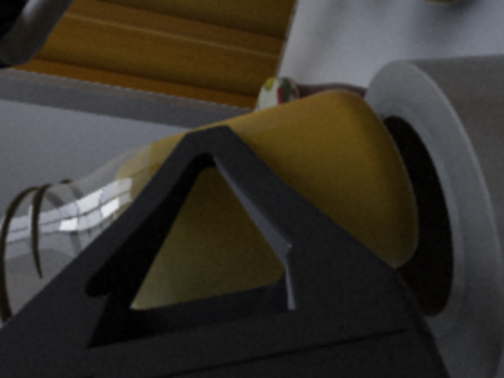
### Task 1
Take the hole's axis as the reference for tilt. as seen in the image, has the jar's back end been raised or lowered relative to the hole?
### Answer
it's been lowered.

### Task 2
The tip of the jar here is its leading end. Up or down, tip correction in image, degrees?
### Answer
Down 12.5°

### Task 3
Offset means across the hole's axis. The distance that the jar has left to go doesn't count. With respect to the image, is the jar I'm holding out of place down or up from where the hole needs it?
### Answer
up

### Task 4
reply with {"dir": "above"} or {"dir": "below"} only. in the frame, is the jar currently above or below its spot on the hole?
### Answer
{"dir": "above"}

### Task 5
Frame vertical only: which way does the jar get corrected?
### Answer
Toward the bottom
